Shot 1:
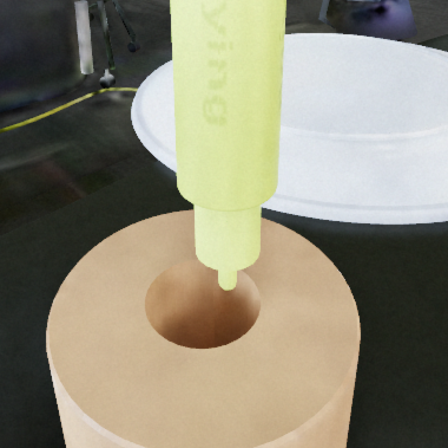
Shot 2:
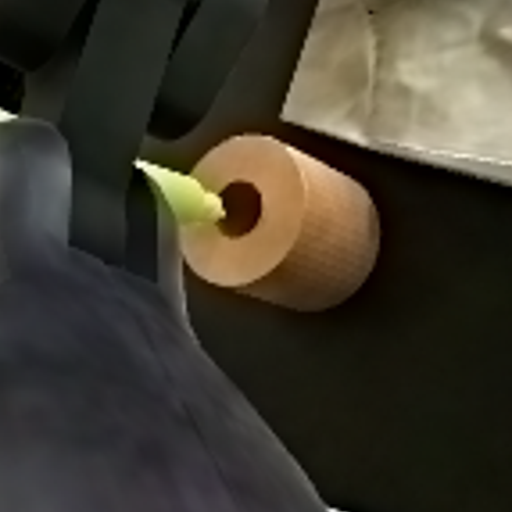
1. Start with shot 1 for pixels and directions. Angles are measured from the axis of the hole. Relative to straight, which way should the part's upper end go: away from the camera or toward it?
Its upper end should go toward the camera.

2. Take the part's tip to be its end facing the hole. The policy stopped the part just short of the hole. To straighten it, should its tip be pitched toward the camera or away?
Its tip should be pitched away from the camera.

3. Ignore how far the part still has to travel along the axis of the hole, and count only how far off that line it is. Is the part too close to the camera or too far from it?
Too far

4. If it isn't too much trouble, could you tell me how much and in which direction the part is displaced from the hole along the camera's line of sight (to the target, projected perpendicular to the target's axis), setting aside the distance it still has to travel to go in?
0.6 mm away from the camera

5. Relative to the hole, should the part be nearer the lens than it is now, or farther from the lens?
Nearer

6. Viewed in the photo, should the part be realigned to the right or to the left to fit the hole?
Left

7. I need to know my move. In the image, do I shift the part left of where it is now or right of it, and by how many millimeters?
Left of it, 3.9 mm
